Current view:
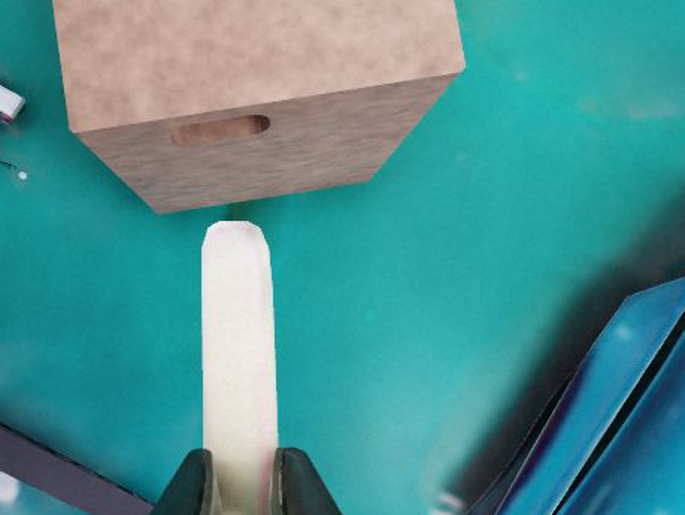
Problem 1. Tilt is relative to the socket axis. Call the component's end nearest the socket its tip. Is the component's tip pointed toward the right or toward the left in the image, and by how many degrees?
Toward the right, 8°
